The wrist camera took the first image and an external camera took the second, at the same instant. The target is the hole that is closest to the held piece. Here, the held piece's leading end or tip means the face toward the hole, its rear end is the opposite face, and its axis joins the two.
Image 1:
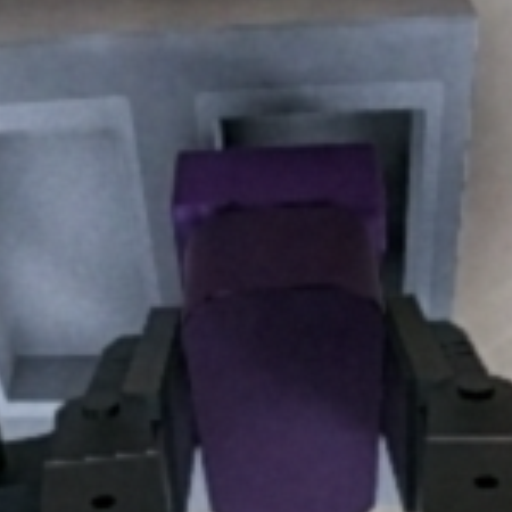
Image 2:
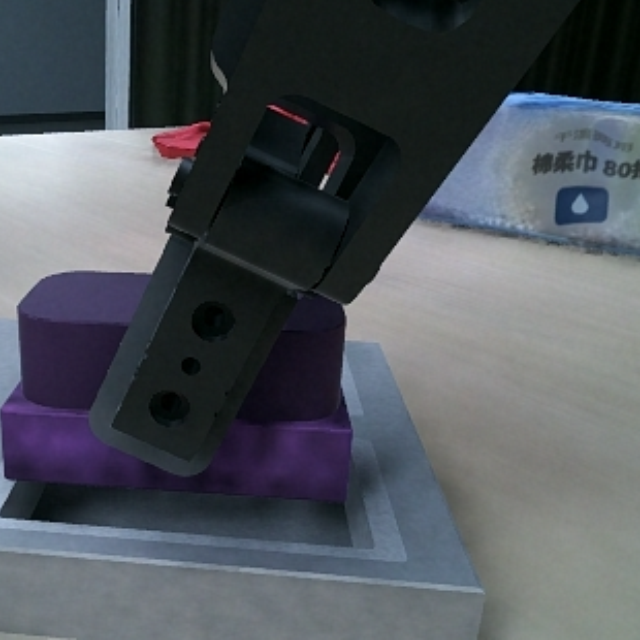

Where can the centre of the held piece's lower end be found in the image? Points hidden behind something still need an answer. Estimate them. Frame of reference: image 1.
(281, 290)
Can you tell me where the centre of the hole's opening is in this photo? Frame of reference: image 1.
(323, 269)
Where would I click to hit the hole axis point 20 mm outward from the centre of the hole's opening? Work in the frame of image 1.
(331, 349)
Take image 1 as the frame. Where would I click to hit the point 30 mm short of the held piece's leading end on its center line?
(288, 420)
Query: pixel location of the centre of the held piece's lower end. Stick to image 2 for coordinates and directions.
(180, 446)
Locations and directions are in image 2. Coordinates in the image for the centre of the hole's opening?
(190, 477)
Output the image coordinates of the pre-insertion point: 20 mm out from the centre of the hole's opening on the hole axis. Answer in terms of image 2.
(194, 382)
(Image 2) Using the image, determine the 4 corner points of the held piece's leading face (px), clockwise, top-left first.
(49, 401), (330, 417), (346, 505), (3, 481)
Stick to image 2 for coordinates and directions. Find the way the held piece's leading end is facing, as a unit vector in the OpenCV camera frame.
[-0.01, 0.95, 0.30]
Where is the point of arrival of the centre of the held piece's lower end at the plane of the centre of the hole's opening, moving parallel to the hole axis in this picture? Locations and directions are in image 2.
(180, 455)
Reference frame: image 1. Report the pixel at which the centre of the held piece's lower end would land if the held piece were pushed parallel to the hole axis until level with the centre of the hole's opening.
(281, 283)
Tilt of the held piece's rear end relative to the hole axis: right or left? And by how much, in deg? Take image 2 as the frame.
Left, 1°
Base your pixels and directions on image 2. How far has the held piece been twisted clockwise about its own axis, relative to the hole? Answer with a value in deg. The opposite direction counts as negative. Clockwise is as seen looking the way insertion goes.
+1
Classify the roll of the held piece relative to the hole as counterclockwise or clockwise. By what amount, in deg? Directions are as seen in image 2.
Clockwise, 1°
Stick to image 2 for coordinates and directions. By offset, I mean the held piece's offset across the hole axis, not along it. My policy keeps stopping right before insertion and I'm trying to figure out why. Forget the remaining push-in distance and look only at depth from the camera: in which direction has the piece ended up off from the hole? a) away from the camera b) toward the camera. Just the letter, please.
a
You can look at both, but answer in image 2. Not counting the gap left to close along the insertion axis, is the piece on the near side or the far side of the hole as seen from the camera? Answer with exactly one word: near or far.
far
